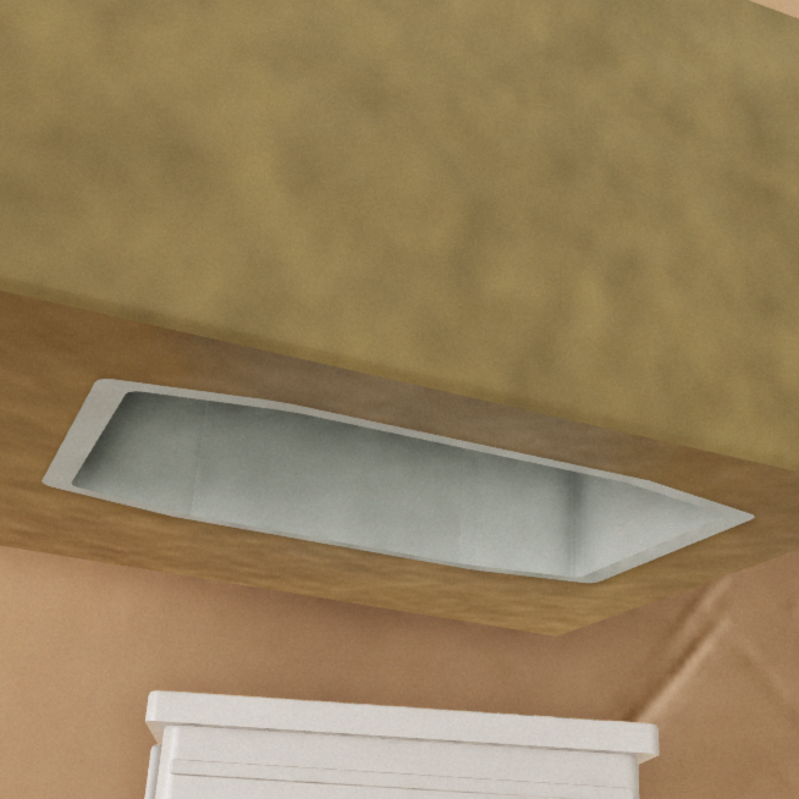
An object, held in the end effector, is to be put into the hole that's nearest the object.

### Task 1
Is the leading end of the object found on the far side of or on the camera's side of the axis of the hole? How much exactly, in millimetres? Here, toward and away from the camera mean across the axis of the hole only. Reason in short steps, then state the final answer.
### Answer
Leading end at [396, 724], hole at [392, 499]
Gap along the axis ≈ 11.6 mm
Pushed straight in, it lands at [405, 597]
Its miss has a component of 94.8 px away from the camera
Scale that way ≈ 3.24 px/mm
Offset = 94.8 / 3.24 = 29.3 mm
=> Far side, 29.3 mm

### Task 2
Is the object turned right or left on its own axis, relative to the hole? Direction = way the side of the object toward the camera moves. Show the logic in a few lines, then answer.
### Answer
Across its leading end, its midline runs from [158, 708] to [629, 739]
Matched to the hole, that would run from [163, 697] to [602, 747]
So it's rolled about 17° left
=> Left

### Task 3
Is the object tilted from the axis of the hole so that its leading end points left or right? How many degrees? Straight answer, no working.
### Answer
Left, 1 degree

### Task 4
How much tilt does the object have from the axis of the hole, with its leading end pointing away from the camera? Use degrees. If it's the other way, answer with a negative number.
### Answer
0

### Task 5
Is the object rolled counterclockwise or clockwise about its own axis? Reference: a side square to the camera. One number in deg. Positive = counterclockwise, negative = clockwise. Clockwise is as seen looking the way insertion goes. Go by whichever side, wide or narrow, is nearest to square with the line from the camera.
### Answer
-5
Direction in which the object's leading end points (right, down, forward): [0.05, -0.90, 0.43]
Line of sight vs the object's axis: 82 degrees
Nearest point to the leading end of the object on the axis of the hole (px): [380, 658]
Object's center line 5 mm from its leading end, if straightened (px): [392, 782]
